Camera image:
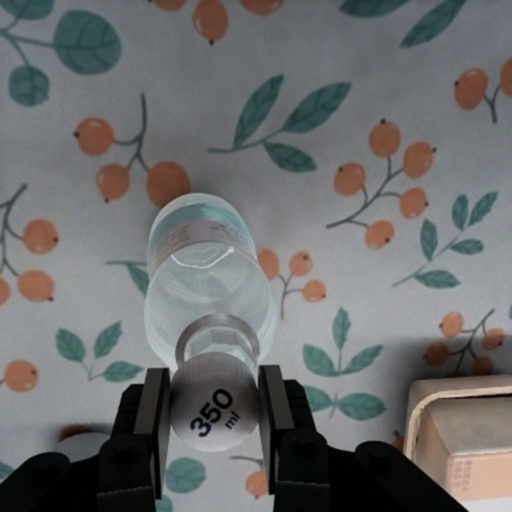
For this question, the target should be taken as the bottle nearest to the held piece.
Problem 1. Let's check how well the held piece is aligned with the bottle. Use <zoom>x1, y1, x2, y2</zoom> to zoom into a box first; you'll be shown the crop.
<zoom>130, 290, 290, 450</zoom>
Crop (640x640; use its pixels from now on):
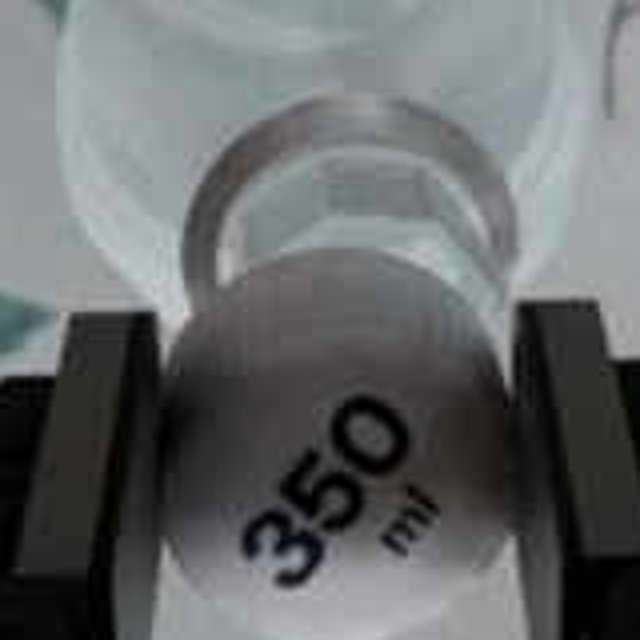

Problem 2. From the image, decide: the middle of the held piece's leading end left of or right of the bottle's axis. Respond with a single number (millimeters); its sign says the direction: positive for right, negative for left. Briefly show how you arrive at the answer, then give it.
Leading end at (331, 403), bottle at (364, 330)
Gap along the axis ≈ 10.2 mm
Pushed straight on, it lands at (322, 340)
Its miss has a component of 43.0 px left
Scale that way ≈ 11.21 px/mm
Offset = 43.0 / 11.21 = 3.8 mm
Answer: -3.8

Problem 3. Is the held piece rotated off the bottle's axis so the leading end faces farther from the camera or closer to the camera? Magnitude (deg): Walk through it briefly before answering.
If it were straight, the held piece would be seen about 33° from end-on
It's seen about 30° from end-on
Its rear end leans 33 - 30 = 3° closer to the camera, so its leading end points farther from the camera
Answer: farther, 3°
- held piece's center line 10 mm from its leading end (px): (339, 465)
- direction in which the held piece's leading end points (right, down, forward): [-0.14, -0.29, 0.95]
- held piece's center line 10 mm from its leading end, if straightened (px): (339, 470)
